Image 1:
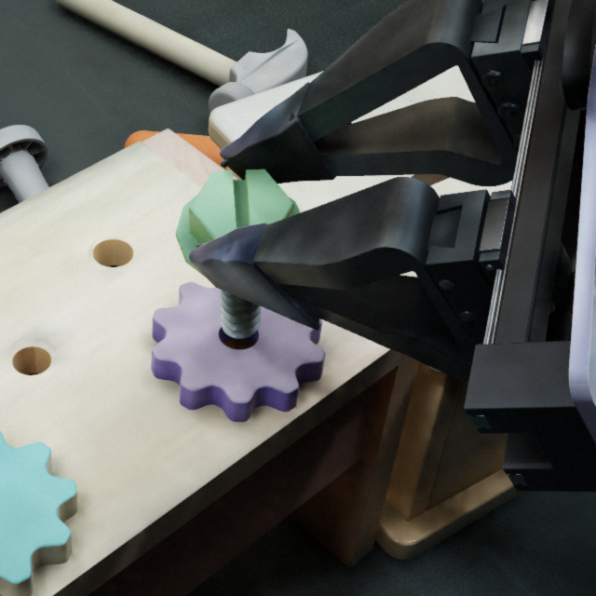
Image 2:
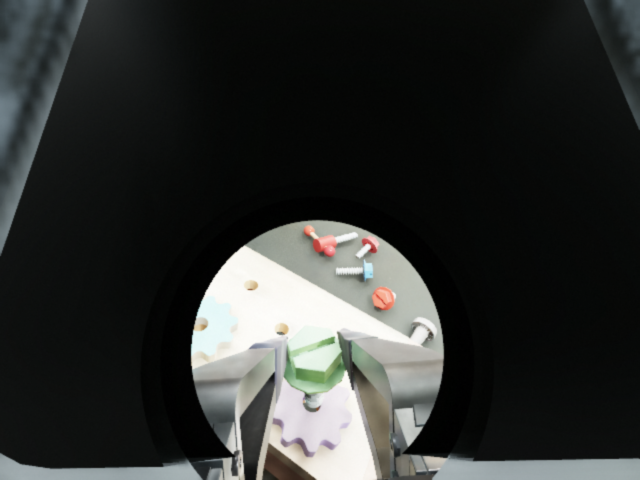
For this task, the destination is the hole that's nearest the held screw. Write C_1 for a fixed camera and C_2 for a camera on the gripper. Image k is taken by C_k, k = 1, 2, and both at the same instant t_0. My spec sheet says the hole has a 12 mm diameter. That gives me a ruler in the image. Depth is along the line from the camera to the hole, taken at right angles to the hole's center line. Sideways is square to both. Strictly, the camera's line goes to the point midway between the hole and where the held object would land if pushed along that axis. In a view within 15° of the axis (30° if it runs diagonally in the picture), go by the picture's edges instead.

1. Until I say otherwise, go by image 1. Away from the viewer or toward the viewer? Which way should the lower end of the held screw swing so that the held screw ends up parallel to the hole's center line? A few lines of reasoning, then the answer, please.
If it were straight, the held screw would be seen about 44° from end-on
It's seen about 33° from end-on
Its top leans 44 - 33 = 11° toward the viewer, so its lower end points away from the viewer
=> Toward
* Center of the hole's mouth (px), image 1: (238, 334)
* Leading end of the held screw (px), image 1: (239, 326)
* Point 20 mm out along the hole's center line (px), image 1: (242, 287)
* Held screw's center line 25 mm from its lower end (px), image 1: (239, 278)
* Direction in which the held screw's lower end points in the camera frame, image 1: [-0.04, 0.55, 0.83]
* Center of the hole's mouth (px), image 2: (312, 401)
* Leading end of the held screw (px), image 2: (313, 399)
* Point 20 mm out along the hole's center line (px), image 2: (318, 386)
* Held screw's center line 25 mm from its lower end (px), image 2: (313, 379)
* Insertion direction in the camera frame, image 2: [-0.21, 0.77, 0.60]
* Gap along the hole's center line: 3.7 mm
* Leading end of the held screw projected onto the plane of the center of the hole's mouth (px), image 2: (312, 401)
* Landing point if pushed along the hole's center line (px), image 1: (238, 334)
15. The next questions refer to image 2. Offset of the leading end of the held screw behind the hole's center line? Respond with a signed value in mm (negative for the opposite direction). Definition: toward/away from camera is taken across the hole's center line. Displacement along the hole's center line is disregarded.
0.0
